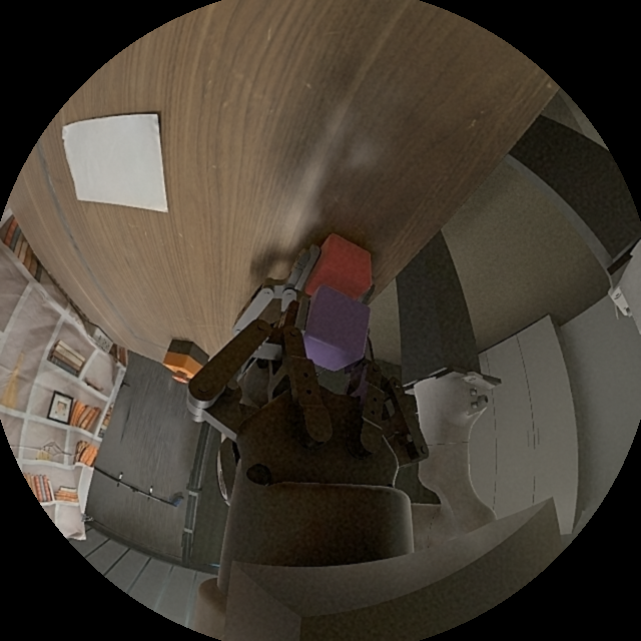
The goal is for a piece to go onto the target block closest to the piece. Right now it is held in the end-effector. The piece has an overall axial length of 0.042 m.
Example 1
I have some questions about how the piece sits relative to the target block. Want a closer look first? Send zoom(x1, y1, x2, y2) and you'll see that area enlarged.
zoom(260, 220, 430, 390)
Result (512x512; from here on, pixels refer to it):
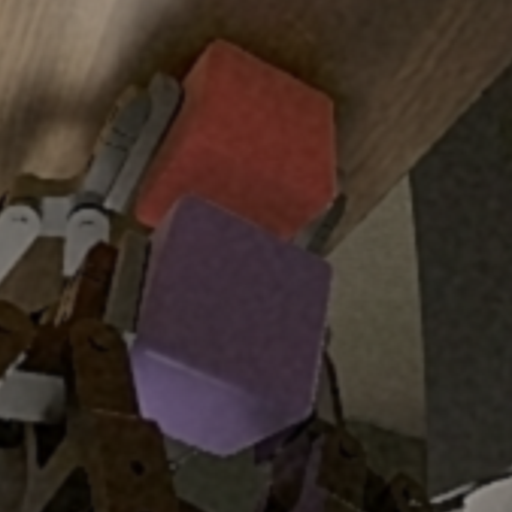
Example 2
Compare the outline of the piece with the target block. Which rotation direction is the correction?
Clockwise
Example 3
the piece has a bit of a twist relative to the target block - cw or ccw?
ccw
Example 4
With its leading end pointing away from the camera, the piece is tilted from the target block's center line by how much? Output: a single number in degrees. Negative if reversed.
0
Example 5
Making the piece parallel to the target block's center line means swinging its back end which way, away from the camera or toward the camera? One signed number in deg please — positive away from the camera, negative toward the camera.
0
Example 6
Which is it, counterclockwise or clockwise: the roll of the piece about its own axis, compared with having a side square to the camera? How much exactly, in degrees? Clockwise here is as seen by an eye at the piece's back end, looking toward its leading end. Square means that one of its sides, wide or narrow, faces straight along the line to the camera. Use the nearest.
Clockwise, 19 degrees
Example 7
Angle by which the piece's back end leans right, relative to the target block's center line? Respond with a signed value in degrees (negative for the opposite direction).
-7
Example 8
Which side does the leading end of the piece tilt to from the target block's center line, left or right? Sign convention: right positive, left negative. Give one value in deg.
7
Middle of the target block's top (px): [230, 211]
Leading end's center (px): [225, 263]
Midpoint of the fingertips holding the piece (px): [205, 315]
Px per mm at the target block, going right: 3.7
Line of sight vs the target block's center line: 50 degrees
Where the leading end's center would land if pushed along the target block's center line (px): [231, 211]
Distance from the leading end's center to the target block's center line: 0.2 mm
